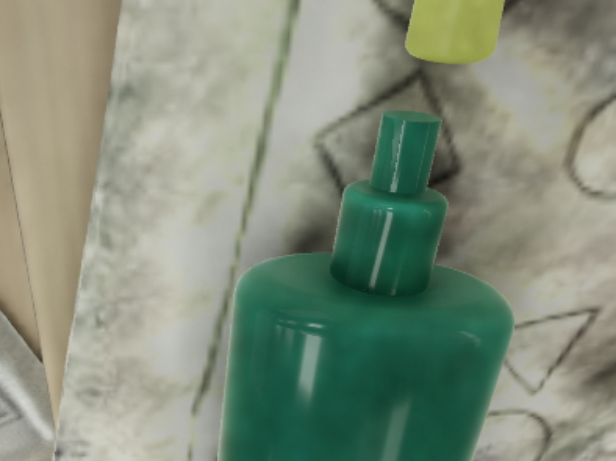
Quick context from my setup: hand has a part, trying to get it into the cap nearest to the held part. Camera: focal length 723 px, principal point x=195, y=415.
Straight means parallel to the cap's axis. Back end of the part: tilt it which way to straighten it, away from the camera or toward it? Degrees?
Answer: Away from the camera, 9°
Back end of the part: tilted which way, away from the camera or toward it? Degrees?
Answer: Toward the camera, 9°
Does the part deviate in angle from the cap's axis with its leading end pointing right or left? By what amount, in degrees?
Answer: 1° right
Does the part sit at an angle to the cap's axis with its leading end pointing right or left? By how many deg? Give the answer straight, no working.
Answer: 1° right
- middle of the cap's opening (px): x=448, y=53
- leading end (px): x=411, y=116
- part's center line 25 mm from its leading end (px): x=378, y=277
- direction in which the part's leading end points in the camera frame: [0.06, -0.84, -0.54]
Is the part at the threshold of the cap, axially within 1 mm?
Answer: no
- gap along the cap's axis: 8.8 mm
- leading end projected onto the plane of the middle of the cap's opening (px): x=424, y=51
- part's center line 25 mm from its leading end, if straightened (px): x=383, y=268
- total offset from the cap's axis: 3.2 mm
